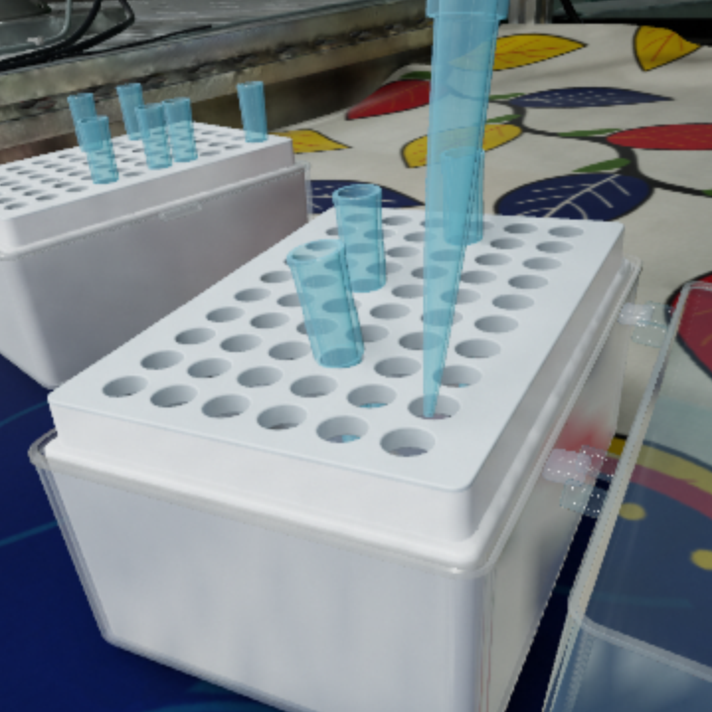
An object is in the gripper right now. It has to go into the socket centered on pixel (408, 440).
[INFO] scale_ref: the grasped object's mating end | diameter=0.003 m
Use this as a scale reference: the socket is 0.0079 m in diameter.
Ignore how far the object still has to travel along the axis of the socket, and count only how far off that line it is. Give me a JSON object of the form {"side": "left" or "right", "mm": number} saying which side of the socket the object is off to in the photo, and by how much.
{"side": "right", "mm": 3}

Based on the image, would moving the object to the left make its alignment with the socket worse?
No

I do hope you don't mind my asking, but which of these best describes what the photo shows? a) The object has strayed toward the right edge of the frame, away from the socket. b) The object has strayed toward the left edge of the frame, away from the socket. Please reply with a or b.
a

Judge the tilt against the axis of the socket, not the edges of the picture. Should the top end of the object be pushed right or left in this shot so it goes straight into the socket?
Left.

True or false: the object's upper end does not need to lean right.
true

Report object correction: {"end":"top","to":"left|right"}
{"end":"top","to":"left"}

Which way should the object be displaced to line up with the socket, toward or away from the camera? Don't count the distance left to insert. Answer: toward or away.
toward

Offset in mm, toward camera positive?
-4 mm
